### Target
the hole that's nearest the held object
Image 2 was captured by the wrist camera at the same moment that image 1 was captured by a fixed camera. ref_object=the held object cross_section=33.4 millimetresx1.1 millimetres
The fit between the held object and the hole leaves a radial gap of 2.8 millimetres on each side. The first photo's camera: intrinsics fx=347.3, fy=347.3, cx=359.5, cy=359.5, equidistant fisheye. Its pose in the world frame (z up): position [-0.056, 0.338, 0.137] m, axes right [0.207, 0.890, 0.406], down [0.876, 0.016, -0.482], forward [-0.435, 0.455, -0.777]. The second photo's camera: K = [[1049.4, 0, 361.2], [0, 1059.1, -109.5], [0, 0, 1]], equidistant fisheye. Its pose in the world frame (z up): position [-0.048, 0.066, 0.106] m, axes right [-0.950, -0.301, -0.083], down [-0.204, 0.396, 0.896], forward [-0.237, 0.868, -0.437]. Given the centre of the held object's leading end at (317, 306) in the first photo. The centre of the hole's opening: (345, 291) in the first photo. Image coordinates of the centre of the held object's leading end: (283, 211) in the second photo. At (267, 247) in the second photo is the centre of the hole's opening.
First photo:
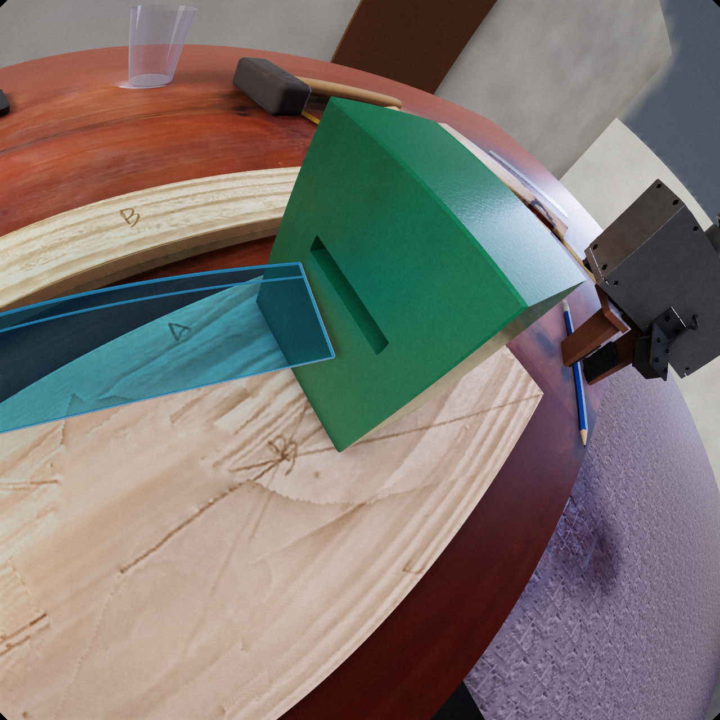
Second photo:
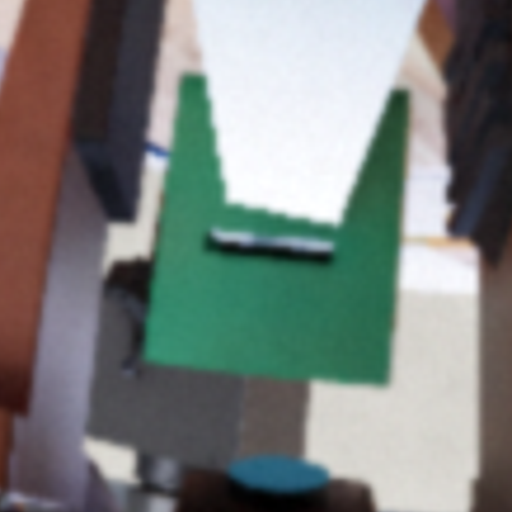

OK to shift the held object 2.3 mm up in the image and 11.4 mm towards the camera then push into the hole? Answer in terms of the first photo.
Not yet. Swing the held object's rear end 5.9° down in the image and 5.7° towards the camera, pivoting on its leading end. Twist it 5.9° counterclockwise, as seen from its rear end. Then make that move, and push it straight in.
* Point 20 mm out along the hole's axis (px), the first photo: (280, 307)
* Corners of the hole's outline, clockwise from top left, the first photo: (316, 234), (389, 343), (377, 356), (309, 250)
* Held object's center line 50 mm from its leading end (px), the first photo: (143, 335)
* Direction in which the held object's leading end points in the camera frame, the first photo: [0.84, -0.19, 0.51]
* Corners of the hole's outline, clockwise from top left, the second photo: (205, 230), (333, 242), (331, 264), (203, 251)
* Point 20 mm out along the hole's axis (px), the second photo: (257, 238)
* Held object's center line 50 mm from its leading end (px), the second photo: (286, 176)
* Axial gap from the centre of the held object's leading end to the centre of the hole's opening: 2.8 mm
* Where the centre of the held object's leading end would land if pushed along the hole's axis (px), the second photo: (284, 212)
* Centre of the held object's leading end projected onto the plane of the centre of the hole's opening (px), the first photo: (325, 304)
